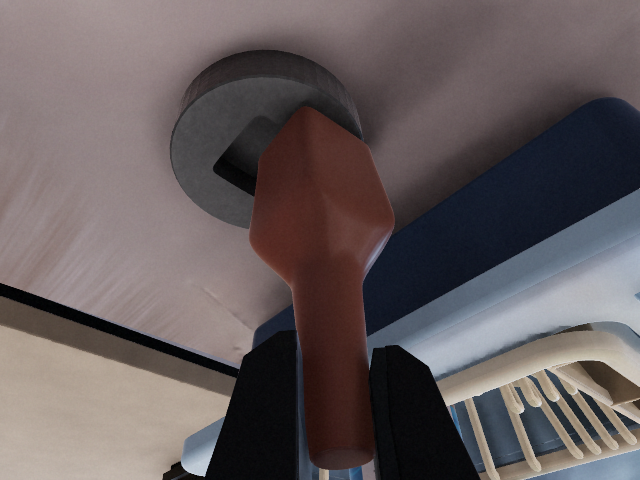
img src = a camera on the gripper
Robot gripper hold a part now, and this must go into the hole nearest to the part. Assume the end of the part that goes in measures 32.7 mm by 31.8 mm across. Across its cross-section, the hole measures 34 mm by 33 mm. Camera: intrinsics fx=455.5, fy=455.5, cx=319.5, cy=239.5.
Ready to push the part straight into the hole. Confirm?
No. Twist the part 4° clockwise, as seen from its back end. Shift the part 16.5 mm to the left and 6.7 mm further from the camera. Then push it straight in.
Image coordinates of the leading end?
(313, 155)
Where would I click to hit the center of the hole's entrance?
(269, 165)
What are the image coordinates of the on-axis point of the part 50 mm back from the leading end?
(323, 257)
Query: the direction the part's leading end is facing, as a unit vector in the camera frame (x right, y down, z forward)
[-0.06, -0.72, 0.69]
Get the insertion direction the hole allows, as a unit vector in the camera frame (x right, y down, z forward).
[-0.06, -0.74, 0.67]
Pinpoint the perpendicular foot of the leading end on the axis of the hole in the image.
(269, 170)
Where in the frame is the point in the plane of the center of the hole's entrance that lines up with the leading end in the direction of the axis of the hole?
(313, 150)
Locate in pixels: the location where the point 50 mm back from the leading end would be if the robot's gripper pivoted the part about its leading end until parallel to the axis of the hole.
(322, 259)
